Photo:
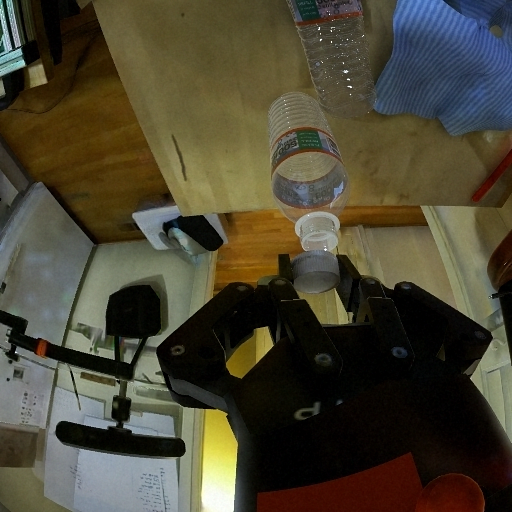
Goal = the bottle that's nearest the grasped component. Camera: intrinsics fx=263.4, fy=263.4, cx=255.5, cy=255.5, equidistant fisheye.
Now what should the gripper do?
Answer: Move the grasped component 6 mm to the right and 2 mm further from the camera. Then push it straight on.
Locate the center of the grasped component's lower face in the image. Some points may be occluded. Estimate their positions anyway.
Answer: [313, 263]
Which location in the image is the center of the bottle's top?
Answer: [320, 243]
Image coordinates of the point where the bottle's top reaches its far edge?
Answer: [321, 253]
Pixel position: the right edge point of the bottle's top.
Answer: [338, 241]
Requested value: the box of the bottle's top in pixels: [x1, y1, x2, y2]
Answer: [301, 231, 338, 253]
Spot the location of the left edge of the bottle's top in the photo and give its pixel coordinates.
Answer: [301, 246]
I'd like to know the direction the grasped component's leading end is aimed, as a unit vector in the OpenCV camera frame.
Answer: [0.02, -0.82, 0.56]
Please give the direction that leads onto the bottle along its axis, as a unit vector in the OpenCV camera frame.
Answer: [0.02, -0.83, 0.55]
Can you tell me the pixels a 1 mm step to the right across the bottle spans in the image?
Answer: 1.5
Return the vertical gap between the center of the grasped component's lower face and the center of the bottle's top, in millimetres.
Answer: 16
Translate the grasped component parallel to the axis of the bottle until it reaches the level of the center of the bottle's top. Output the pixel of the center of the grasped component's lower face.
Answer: [311, 242]
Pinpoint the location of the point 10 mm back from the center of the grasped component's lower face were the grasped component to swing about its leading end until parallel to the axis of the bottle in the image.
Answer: [315, 277]
